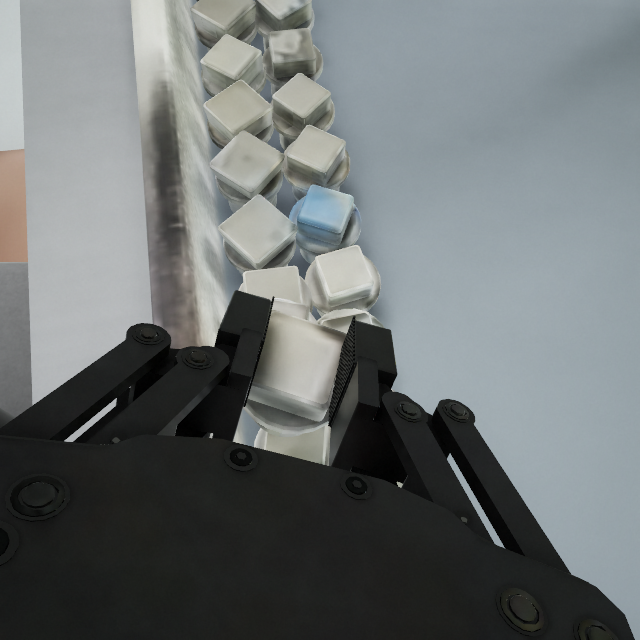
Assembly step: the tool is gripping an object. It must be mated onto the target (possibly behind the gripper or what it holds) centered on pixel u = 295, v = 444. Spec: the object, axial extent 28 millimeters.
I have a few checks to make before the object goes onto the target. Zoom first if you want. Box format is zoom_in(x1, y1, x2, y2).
zoom_in(180, 290, 400, 510)
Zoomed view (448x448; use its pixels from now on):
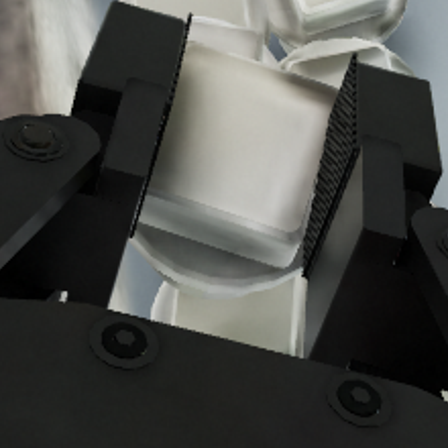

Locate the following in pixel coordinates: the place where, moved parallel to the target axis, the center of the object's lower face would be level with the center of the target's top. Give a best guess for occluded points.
(220, 281)

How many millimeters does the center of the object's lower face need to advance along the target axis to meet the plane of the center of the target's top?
Can't tell exactly when looking along the axis: probably 27 to 46 mm. A look from the side would help.

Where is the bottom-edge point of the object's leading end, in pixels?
(213, 302)

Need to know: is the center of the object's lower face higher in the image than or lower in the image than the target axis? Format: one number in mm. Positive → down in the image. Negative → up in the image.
-5

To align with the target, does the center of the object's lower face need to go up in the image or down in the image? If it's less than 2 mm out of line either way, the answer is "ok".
down

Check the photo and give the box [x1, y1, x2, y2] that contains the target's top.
[166, 248, 301, 382]

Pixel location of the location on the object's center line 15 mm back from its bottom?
(227, 182)

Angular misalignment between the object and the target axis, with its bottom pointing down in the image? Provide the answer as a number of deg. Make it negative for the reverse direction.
4.7

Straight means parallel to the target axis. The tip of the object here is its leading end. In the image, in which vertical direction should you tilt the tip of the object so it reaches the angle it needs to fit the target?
Up

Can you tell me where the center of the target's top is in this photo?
(235, 314)

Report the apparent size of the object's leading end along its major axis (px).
154

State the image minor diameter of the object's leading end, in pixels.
145

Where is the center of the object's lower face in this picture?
(214, 227)

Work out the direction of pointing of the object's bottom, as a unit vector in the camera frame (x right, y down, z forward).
[-0.15, 0.47, 0.87]
